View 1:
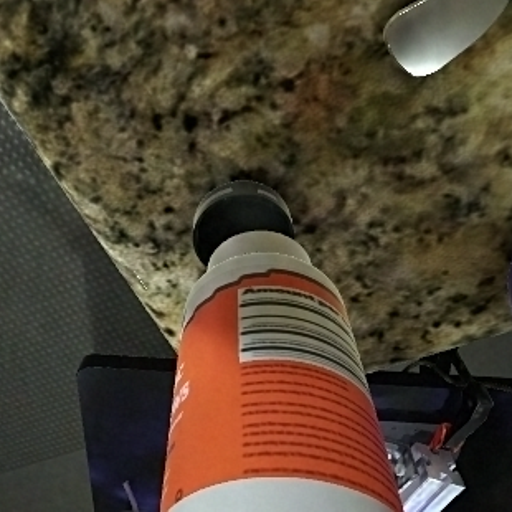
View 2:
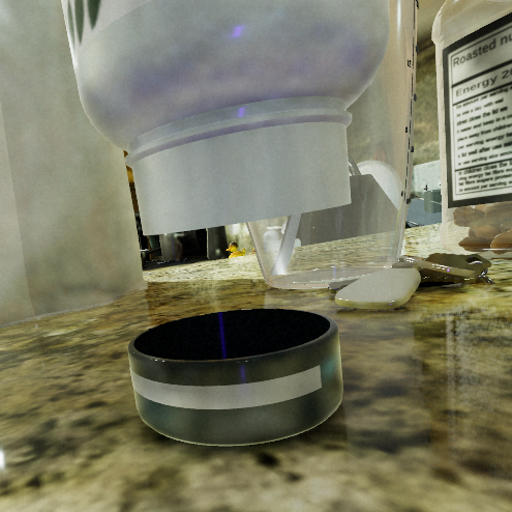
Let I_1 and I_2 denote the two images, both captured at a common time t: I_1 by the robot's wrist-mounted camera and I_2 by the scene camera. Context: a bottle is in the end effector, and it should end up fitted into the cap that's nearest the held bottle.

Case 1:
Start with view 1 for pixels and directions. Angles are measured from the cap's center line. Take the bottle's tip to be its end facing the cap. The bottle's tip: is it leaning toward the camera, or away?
toward

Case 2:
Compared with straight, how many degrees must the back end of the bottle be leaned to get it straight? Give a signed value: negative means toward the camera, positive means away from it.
-3°

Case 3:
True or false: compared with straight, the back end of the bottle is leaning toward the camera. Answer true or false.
false

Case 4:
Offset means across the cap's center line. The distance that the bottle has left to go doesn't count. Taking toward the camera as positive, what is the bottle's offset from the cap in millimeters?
-2 mm

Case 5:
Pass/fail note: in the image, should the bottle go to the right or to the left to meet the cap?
To the left

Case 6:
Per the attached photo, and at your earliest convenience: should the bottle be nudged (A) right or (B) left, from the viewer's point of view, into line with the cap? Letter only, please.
B

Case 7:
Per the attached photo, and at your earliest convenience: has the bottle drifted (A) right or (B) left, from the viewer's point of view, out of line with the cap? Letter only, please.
A
